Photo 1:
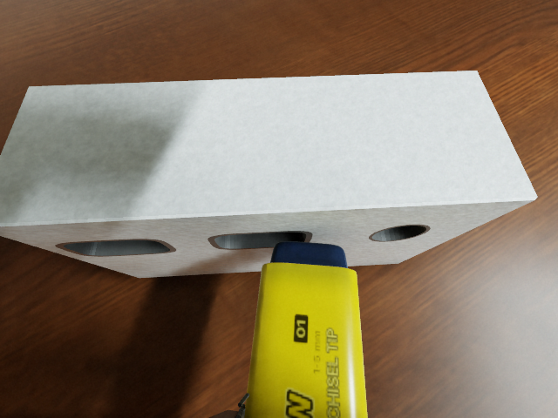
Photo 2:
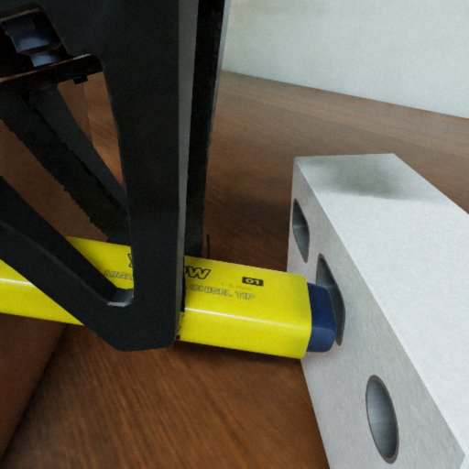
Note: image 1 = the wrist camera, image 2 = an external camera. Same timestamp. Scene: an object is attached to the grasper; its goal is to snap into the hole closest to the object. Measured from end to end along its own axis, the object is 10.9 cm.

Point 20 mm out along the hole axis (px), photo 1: (263, 315)
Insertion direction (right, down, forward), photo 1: [-0.06, -0.92, 0.39]

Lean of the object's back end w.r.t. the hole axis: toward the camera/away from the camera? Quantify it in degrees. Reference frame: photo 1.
9° toward

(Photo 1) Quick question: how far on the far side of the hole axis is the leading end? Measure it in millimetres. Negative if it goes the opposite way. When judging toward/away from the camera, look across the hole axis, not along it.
-2.5

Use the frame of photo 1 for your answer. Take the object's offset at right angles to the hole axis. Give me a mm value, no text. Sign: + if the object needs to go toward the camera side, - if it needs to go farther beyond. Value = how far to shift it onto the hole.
-2.5
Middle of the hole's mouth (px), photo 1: (261, 241)
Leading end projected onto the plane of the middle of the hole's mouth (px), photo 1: (307, 235)
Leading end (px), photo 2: (330, 318)
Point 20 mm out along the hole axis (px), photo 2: (260, 300)
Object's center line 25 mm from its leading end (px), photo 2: (234, 303)
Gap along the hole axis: 3.4 mm
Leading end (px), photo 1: (308, 247)
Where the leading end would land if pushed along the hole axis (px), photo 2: (343, 318)
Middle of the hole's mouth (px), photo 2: (328, 296)

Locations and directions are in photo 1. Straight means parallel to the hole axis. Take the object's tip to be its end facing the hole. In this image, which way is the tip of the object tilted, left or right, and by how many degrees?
Right, 8 degrees
